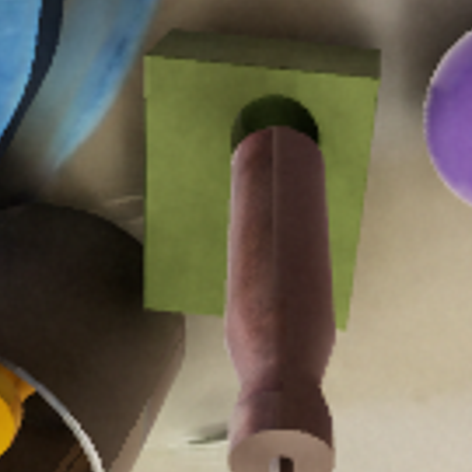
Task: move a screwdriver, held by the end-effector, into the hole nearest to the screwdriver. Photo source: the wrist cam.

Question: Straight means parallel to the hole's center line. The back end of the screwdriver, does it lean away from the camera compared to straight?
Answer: Yes
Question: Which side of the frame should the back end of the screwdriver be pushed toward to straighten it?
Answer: Left
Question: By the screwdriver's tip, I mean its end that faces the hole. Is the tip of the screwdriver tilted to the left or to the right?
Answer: The tip is tilted to the left.
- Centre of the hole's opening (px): (275, 141)
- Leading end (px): (278, 156)
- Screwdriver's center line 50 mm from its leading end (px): (279, 309)
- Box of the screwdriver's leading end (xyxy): [239, 122, 316, 188]
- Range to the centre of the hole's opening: 23.3 cm
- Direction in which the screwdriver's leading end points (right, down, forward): [0.00, -0.75, 0.66]
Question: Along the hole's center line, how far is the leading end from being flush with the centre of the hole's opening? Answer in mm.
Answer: Hard to tell from this far: probably 0 to 17 mm. A closer look would help.
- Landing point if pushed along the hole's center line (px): (282, 141)
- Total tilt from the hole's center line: 19°
